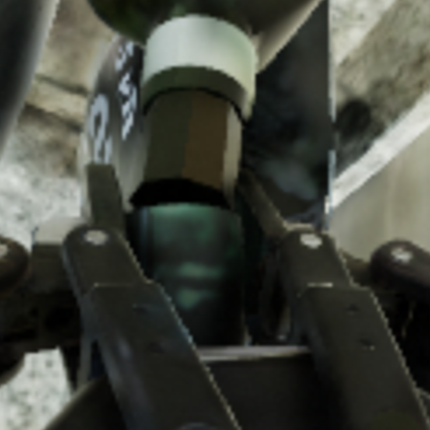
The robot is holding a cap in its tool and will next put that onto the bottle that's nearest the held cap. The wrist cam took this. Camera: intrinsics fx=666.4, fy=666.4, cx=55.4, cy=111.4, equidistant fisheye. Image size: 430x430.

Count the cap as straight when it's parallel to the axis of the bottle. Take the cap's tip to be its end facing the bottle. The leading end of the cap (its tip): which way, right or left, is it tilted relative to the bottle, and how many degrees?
Left, 10°

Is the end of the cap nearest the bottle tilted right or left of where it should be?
left

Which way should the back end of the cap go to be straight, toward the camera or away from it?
Toward the camera, by 14°.
